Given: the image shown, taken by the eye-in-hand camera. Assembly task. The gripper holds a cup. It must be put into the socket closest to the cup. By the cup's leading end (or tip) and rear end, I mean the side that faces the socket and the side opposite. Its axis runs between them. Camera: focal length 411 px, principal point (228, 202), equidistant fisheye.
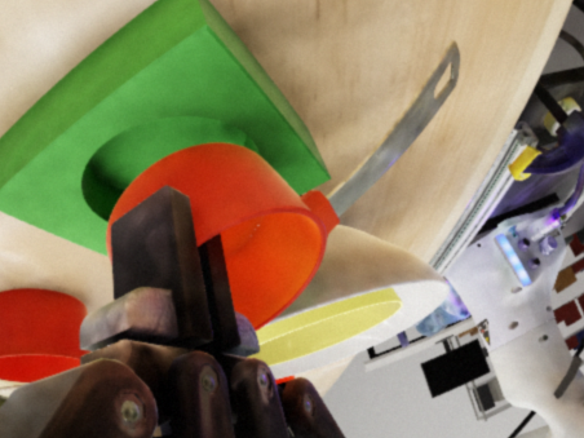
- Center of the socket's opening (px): (173, 183)
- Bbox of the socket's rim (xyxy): [81, 116, 261, 231]
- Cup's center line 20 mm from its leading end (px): (219, 258)
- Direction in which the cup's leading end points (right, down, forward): [-0.48, -0.61, 0.64]
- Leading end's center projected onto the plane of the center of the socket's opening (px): (184, 178)
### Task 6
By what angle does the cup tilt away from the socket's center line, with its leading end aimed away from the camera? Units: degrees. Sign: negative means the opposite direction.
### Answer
11
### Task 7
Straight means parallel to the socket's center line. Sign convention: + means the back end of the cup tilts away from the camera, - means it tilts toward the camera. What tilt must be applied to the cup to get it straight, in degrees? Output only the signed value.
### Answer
+11
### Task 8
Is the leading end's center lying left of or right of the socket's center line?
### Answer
Right
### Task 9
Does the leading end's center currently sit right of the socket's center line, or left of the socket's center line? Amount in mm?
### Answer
4.2 mm right
